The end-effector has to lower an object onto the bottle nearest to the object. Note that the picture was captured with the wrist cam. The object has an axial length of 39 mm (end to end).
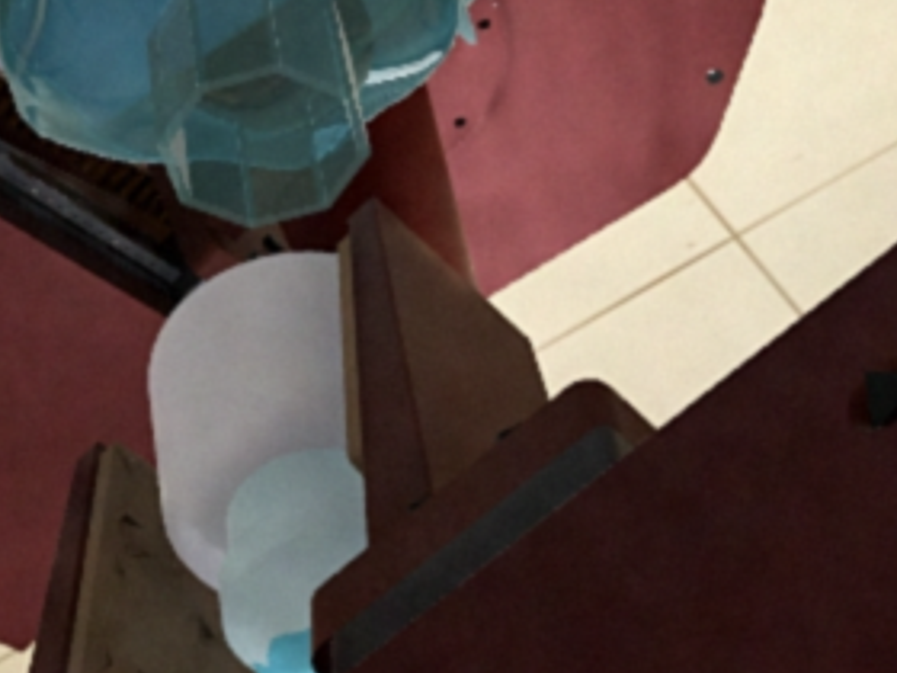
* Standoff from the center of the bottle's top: 36.8 mm
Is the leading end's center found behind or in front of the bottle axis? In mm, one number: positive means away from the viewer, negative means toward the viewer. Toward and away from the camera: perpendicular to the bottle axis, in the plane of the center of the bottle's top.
-0.4
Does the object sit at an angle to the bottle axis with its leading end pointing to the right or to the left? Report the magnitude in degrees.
1 degree left
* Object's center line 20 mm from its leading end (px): [319, 498]
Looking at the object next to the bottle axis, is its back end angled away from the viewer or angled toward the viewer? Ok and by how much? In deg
9 degrees toward
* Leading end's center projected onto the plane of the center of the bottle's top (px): [261, 147]
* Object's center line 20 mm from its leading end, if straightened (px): [317, 520]
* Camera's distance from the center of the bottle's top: 22.7 cm
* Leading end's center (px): [295, 372]
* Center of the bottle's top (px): [265, 148]
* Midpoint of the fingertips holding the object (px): [301, 406]
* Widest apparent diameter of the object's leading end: 291 px
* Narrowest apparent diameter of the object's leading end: 226 px
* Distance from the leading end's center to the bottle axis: 0.6 mm
